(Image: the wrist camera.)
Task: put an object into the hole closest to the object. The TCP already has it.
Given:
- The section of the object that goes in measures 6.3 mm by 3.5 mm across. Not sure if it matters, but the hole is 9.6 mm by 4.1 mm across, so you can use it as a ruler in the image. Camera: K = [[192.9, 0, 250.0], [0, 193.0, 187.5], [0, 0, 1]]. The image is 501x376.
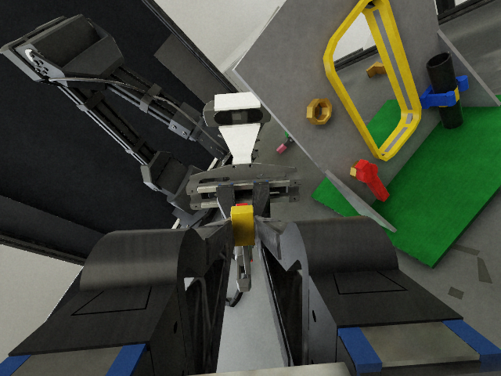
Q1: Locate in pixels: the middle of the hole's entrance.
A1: (243, 271)
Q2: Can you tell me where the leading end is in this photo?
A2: (248, 272)
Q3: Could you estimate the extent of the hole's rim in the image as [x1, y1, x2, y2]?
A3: [239, 264, 247, 278]
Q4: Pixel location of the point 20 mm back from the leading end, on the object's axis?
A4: (245, 248)
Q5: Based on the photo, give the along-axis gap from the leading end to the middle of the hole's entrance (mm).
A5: 0.6
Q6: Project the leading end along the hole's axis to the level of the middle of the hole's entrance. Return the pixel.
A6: (248, 273)
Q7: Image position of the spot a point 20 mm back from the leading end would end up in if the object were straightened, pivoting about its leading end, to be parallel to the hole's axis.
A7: (245, 250)
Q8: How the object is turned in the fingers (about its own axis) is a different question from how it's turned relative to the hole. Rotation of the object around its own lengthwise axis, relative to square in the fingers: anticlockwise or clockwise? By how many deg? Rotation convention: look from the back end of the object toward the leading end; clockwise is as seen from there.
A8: Hard to tell from this view: probably between 18° clockwise and 11° anticlockwise. A closer look or another angle would help.
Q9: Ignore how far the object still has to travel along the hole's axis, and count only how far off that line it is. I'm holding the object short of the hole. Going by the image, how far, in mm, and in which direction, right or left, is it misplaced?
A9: 2.9 mm, right
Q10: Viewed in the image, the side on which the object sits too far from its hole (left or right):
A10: Right
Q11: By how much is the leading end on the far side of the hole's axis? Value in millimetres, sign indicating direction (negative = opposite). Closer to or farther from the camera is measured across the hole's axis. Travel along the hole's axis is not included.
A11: -2.1
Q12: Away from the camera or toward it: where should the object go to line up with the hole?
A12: Away from it
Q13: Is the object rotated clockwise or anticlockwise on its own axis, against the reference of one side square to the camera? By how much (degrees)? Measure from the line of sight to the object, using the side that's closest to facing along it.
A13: Can't tell exactly from this view: probably between 20° clockwise and 9° anticlockwise. I'd look again from closer, or from another side.
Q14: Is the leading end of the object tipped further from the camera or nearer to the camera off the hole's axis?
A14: Nearer
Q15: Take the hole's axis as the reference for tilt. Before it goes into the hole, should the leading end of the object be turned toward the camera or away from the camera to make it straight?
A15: away
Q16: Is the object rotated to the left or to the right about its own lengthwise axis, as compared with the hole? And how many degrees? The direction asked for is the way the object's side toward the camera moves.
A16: Hard to tell from this view: somewhere between 7° left and 22° right. A closer look or another angle would help.
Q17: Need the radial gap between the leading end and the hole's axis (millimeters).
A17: 3.6
